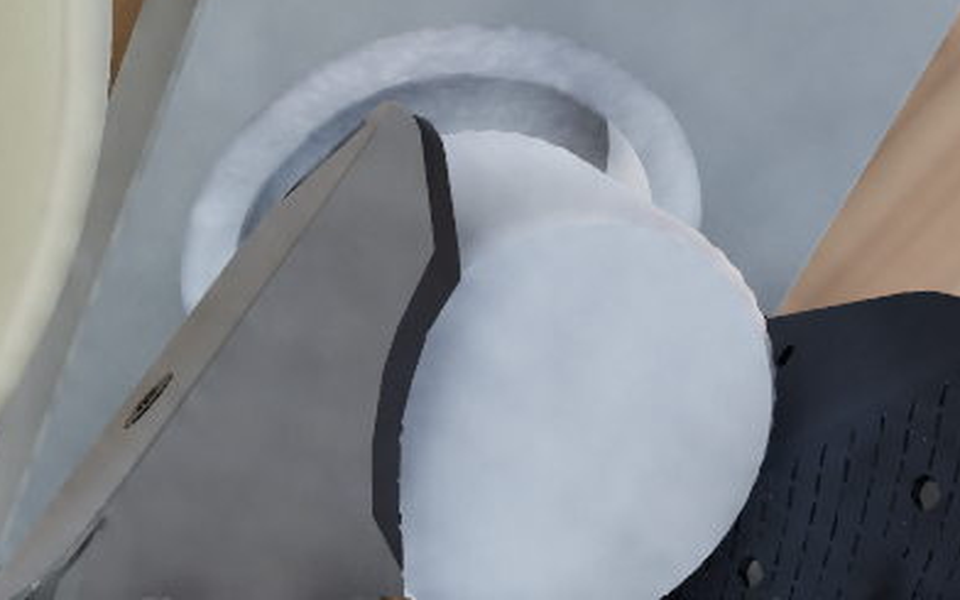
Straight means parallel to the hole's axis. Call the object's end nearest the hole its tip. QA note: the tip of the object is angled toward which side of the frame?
Left
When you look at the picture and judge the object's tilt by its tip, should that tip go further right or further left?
The tip should go further right.
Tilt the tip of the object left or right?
Right
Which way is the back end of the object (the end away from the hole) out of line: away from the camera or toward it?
Toward it
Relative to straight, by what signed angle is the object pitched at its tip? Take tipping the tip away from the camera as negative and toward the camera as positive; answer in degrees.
-14°
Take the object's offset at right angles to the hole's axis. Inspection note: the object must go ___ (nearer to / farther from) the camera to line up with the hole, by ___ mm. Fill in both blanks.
Nearer to, 0.7 mm
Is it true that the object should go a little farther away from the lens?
No
